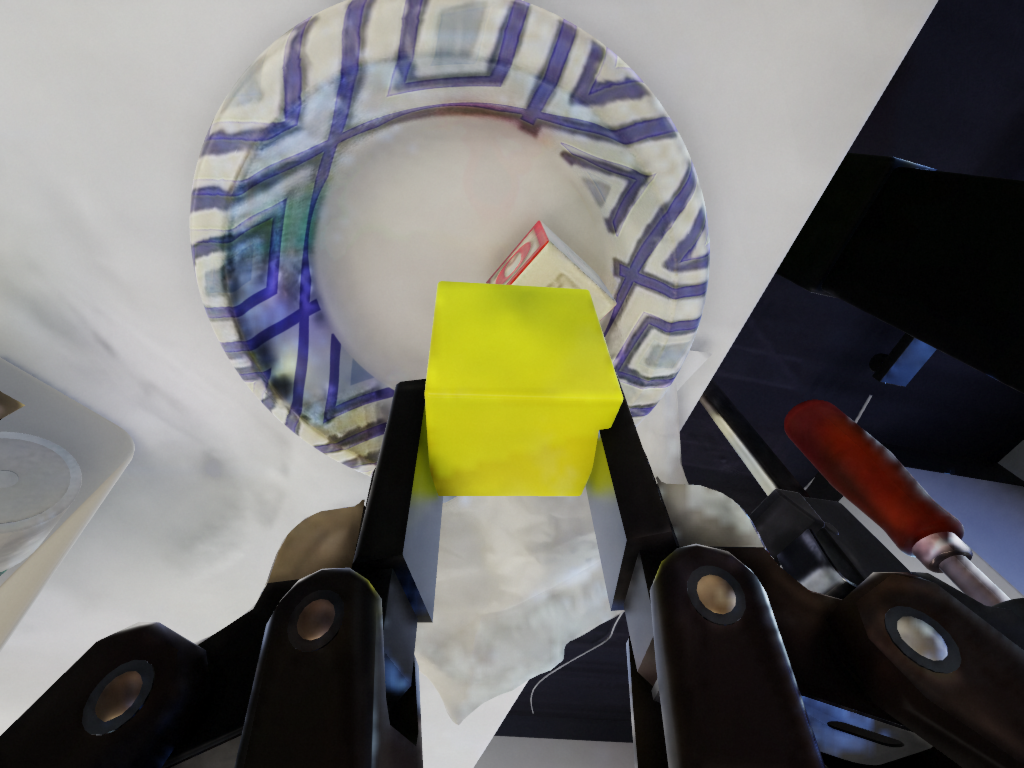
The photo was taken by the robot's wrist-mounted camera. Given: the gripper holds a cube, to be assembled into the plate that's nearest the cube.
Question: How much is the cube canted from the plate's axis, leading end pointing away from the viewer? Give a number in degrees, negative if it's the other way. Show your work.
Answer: If it were straight, the cube would be seen about 27° from end-on
It's seen about 41° from end-on
Its back end leans 41 - 27 = 14° away from the viewer, so its leading end points toward the viewer
Answer: -14

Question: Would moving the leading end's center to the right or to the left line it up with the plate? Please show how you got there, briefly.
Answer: Leading end at (508, 341), plate at (460, 321)
Gap along the axis ≈ 36.0 mm
Pushed straight in, it lands at (504, 285)
Its miss has a component of 41.8 px to the right
Scale that way ≈ 3.38 px/mm
Offset = 41.8 / 3.38 = 12.4 mm
Answer: left

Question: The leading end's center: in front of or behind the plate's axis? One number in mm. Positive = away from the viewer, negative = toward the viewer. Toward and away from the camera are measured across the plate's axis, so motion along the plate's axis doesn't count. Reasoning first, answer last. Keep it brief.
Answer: Leading end at (508, 341), plate at (460, 321)
Gap along the axis ≈ 36.0 mm
Pushed straight in, it lands at (504, 285)
Its miss has a component of 39.7 px toward the viewer
Scale that way ≈ 3.18 px/mm
Offset = 39.7 / 3.18 = 12.5 mm
Answer: -12.5

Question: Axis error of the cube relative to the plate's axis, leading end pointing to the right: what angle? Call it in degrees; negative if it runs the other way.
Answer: -3

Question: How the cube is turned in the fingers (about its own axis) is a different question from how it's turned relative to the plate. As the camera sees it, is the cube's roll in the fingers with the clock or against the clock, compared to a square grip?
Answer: with the clock

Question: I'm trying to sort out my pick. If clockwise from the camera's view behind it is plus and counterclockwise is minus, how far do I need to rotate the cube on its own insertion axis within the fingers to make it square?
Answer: -8°

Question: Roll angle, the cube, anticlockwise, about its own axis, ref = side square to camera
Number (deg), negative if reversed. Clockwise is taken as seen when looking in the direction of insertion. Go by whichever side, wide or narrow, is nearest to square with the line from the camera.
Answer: -9

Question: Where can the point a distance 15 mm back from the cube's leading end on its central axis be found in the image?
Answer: (511, 392)

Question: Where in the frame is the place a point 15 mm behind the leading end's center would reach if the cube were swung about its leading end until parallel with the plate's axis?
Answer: (510, 377)
